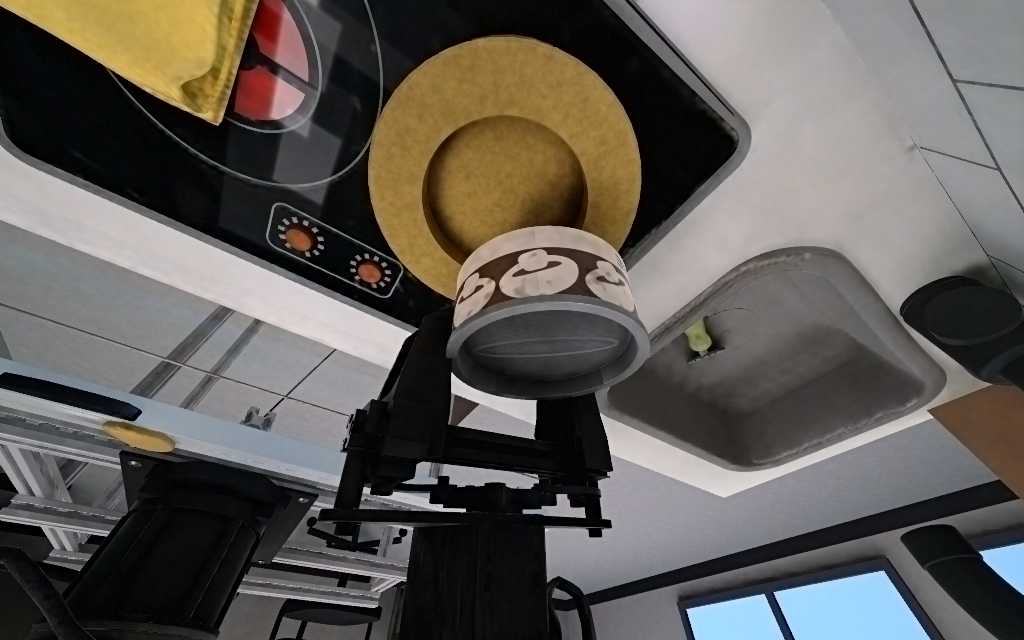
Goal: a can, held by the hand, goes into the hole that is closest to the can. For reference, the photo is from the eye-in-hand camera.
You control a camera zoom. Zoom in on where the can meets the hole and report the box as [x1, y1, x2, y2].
[280, 0, 690, 410]
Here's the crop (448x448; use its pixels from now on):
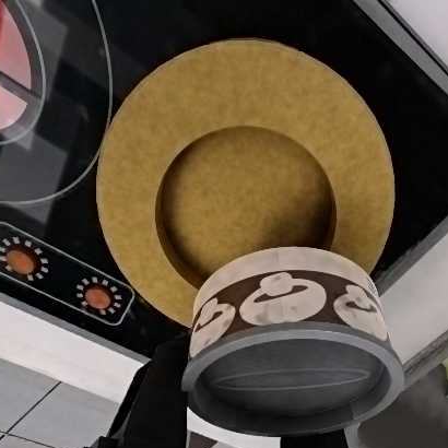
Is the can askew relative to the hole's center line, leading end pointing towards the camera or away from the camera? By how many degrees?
14 degrees towards
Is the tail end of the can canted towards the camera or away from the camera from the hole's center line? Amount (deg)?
14 degrees away
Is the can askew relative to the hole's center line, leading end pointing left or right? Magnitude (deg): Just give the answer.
0 degrees
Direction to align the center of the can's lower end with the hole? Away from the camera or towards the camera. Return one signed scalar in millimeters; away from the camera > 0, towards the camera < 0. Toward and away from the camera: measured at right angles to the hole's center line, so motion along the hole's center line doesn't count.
-23
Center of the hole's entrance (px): (245, 228)
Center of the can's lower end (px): (284, 318)
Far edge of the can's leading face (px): (283, 366)
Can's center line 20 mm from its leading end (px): (288, 366)
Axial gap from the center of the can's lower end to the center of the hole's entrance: 25 mm
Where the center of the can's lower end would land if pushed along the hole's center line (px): (280, 281)
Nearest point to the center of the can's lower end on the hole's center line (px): (244, 261)
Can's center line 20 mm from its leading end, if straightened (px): (288, 356)
